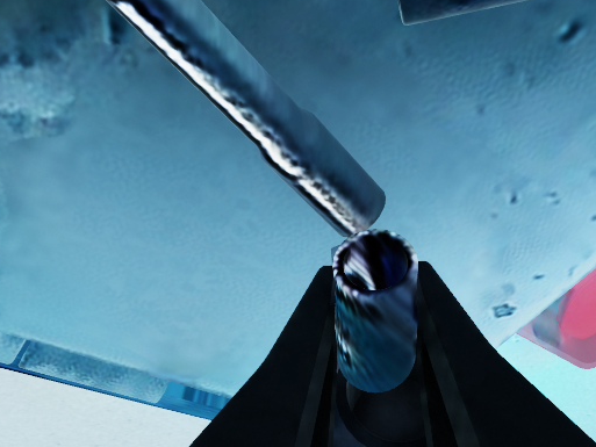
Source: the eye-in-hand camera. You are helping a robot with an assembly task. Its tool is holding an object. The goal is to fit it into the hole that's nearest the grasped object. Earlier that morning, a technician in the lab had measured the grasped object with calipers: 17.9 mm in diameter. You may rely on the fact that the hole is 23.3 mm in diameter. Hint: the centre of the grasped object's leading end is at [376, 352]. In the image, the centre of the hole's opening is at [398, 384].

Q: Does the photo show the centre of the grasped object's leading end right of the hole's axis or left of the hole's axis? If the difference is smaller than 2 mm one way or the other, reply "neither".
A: left
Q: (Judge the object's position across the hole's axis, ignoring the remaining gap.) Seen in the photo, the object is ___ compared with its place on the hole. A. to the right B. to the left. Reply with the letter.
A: B
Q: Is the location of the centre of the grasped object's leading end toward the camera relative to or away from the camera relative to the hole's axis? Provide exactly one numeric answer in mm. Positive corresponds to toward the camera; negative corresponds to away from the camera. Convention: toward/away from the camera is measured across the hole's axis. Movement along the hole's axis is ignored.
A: -6
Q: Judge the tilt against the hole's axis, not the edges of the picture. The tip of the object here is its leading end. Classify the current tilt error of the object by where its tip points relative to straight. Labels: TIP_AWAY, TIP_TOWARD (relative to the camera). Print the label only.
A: TIP_AWAY
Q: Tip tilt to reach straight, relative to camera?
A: 4° toward the camera.
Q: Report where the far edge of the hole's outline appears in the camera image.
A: [398, 336]
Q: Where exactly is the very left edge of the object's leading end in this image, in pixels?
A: [337, 351]
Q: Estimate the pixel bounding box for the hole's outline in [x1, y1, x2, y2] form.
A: [346, 336, 451, 442]
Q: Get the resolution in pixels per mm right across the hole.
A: 4.5
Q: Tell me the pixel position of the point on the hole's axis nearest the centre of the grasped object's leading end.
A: [399, 376]
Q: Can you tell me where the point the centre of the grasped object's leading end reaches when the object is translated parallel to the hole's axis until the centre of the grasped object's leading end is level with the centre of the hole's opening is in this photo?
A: [376, 359]
